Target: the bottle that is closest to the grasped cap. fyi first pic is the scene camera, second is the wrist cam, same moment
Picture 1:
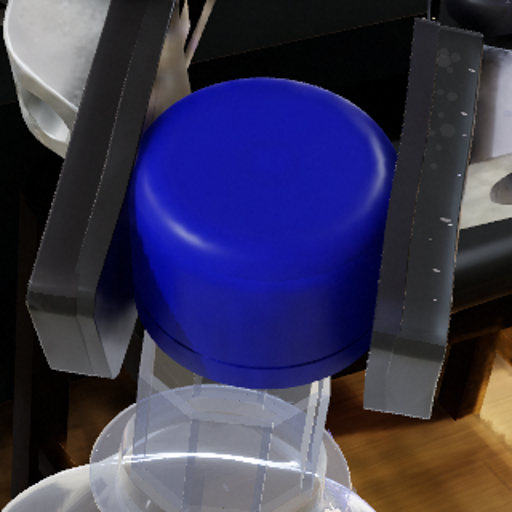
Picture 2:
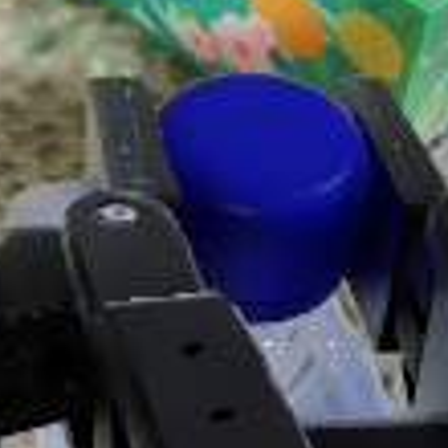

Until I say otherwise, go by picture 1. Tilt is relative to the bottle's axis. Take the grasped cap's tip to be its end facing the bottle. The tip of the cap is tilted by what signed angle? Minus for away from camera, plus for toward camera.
-13°
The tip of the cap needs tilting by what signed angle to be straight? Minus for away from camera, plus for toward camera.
+13°
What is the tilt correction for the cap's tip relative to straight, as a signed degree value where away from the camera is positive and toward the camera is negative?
-13°
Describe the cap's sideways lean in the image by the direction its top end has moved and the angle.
Left, 4°
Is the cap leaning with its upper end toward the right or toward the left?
Its upper end is leaning toward the left.
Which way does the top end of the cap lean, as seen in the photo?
Left
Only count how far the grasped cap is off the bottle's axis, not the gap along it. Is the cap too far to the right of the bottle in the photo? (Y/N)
Y
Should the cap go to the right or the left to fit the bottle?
It should go to the left.
